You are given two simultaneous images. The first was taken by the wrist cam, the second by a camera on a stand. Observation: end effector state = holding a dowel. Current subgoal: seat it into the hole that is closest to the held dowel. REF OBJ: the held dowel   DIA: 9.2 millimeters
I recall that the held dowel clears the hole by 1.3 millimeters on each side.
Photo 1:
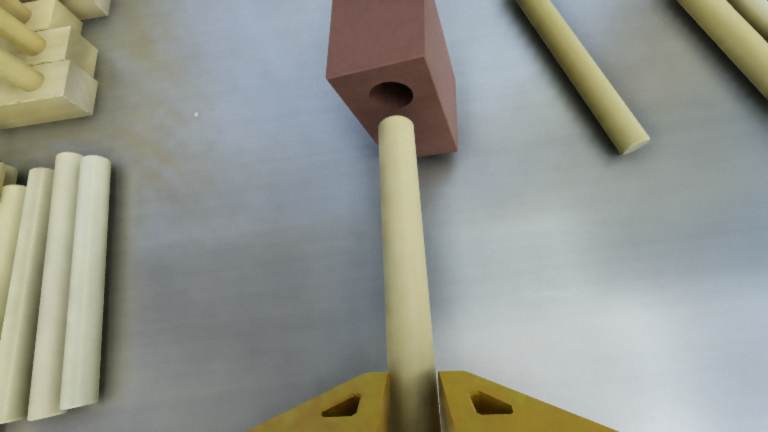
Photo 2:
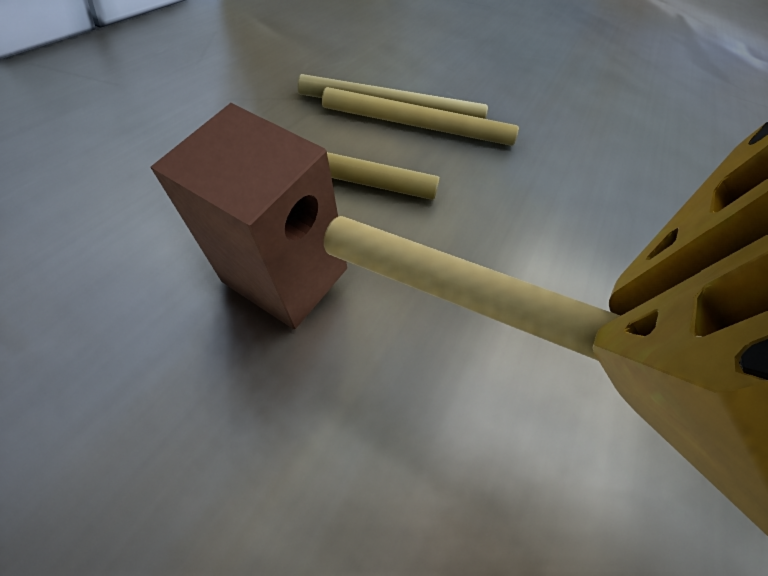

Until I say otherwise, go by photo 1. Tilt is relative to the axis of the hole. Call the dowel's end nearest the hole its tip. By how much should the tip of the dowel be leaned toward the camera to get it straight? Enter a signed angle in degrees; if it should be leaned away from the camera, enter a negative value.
7°

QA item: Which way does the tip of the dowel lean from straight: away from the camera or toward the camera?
The tip leans 7° away from the camera.

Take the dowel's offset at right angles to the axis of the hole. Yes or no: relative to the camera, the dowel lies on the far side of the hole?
Yes

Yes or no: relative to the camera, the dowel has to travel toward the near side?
Yes

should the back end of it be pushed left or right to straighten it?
left

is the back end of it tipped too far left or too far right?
right

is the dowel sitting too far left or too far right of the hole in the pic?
too far right
